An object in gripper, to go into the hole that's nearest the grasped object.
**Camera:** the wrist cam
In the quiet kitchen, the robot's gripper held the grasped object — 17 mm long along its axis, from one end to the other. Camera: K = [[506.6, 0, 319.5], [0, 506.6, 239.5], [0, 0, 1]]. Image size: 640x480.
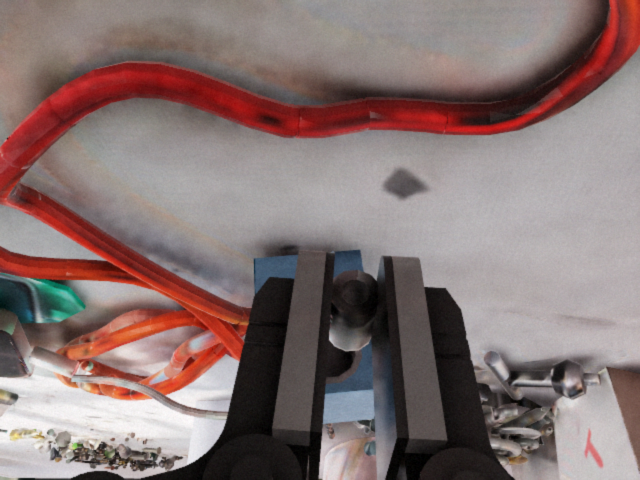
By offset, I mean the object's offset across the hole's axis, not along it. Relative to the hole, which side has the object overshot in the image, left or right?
Right

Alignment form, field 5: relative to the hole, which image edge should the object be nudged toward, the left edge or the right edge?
Left edge

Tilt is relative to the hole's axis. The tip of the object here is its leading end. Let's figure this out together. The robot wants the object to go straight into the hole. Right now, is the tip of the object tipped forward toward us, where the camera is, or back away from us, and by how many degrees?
Forward toward us, 3.8 degrees.

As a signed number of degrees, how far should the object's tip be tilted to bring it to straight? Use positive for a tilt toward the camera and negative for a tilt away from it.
-3.8°

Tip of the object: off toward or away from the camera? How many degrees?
Toward, 3.8°

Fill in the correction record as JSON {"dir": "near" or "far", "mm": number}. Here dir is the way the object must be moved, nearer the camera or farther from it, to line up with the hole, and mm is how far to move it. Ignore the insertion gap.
{"dir": "far", "mm": 5}

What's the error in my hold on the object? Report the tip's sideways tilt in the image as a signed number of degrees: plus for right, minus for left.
-1.6°

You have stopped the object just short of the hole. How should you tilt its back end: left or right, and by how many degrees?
Left, 1.6°

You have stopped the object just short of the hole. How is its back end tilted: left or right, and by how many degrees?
Right, 1.6°
